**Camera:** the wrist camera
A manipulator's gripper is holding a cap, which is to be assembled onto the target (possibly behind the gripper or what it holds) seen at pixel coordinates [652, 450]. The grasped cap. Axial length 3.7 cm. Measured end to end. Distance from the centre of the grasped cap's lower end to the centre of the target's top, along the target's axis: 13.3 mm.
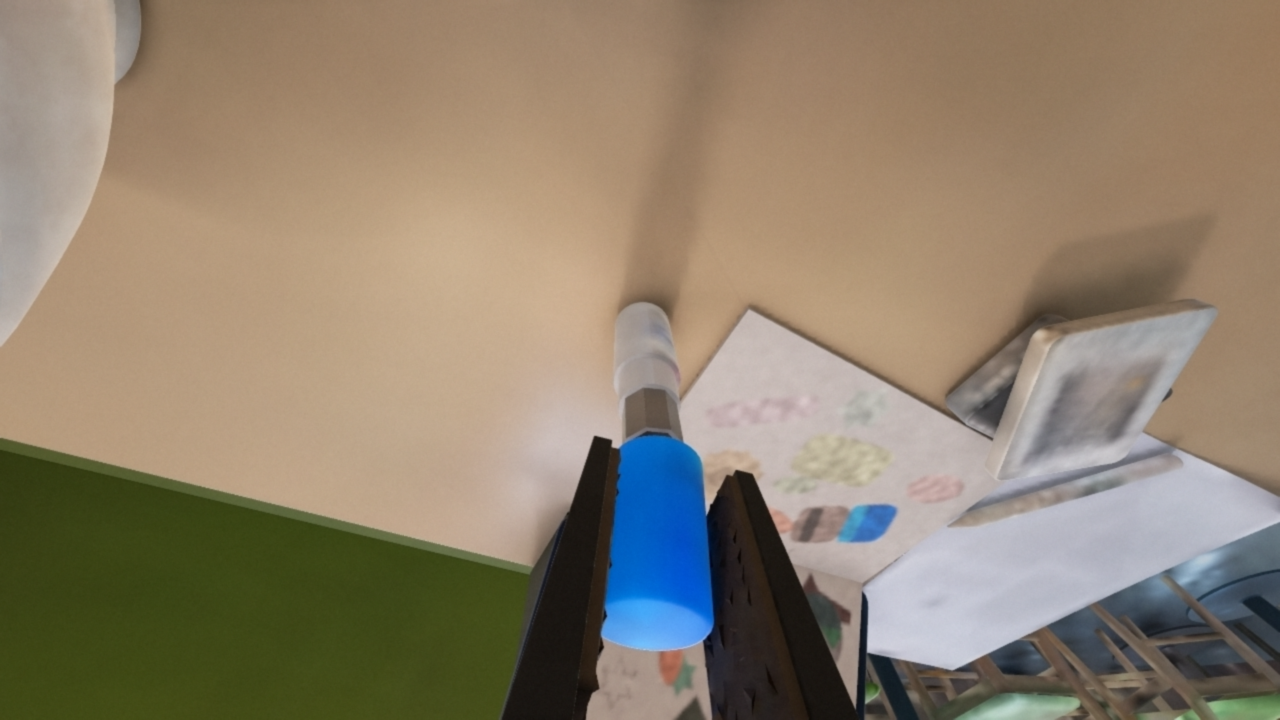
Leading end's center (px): (656, 467)
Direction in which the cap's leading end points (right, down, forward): [0.07, -0.57, 0.82]
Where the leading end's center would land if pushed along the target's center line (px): (653, 432)
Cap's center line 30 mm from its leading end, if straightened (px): (667, 583)

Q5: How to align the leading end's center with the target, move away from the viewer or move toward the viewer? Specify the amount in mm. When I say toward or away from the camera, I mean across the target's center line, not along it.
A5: Away, 7.3 mm

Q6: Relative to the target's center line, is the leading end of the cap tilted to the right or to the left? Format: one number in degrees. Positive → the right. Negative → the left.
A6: +6

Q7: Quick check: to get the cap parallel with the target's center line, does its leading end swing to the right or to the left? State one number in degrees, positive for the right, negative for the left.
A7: -6

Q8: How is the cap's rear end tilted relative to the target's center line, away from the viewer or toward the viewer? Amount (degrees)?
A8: Away, 2°
